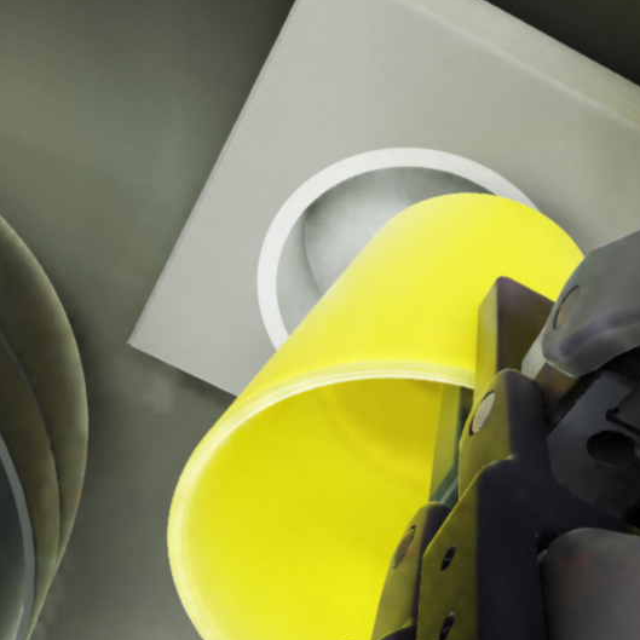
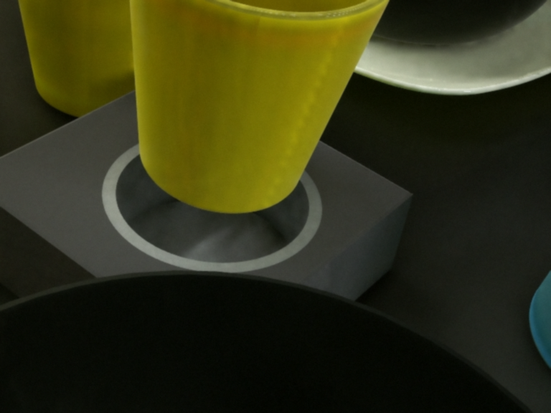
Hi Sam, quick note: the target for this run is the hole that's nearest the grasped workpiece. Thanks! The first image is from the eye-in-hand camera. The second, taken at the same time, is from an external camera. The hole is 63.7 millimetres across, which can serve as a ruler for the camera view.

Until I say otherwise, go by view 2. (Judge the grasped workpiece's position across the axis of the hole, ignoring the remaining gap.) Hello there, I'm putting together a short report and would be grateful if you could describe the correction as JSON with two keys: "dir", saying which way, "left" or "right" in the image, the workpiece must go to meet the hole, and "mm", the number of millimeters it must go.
{"dir": "left", "mm": 0.8}
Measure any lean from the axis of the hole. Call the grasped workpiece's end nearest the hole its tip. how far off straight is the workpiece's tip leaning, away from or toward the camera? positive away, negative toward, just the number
+3.0°
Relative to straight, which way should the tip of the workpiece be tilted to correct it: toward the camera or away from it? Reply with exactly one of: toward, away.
toward
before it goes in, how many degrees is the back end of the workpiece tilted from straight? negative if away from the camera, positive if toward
+3.0°
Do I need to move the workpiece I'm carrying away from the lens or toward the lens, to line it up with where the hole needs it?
I need to move it toward the lens.
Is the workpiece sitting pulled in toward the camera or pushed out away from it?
Pushed out away from the camera, 14.9 mm.
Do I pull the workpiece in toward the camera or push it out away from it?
Pull it in toward the camera, 14.9 mm.
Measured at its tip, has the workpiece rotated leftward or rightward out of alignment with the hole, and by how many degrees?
Leftward, 3.3°
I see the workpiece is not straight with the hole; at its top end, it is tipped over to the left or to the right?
It is tipped to the right.
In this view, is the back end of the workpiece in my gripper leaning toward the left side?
No
